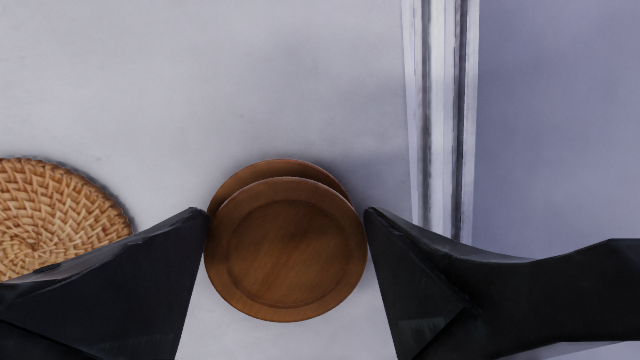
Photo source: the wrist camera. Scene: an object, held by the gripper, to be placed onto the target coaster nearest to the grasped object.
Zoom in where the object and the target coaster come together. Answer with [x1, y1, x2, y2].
[160, 30, 490, 360]
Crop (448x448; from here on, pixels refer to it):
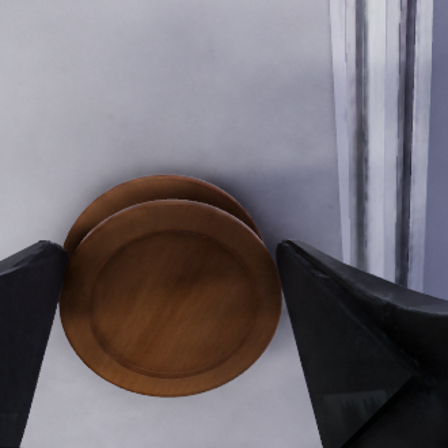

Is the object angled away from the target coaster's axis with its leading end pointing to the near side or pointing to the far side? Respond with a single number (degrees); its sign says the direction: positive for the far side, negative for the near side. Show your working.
Leading end at [174, 299]
10 mm back along its center line: [173, 313]
If it were straight, that would be at [173, 312]
The difference has a component of 0.8 px to the far side
At about 2.19 px/mm, that's 0.8 / 2.19 = 0.4 mm
Its rear end leans asin(0.4 / 10) = 2° that way, so its leading end points to the near side
Answer: -2

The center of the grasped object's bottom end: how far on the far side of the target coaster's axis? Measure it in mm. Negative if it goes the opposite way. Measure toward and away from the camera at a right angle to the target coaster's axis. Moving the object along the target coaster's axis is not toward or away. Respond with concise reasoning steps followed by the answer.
Leading end at [174, 299], target coaster at [166, 278]
Gap along the axis ≈ 7.0 mm
Pushed straight on, it lands at [174, 291]
Its miss has a component of 12.9 px to the far side
Scale that way ≈ 2.04 px/mm
Offset = 12.9 / 2.04 = 6.3 mm
Answer: 6.3

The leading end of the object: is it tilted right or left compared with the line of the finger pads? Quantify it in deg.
0°
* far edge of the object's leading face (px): [169, 385]
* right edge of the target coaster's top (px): [268, 281]
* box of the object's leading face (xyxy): [63, 198, 278, 384]
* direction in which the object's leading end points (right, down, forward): [-0.10, -0.31, 0.95]
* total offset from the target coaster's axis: 7.4 mm
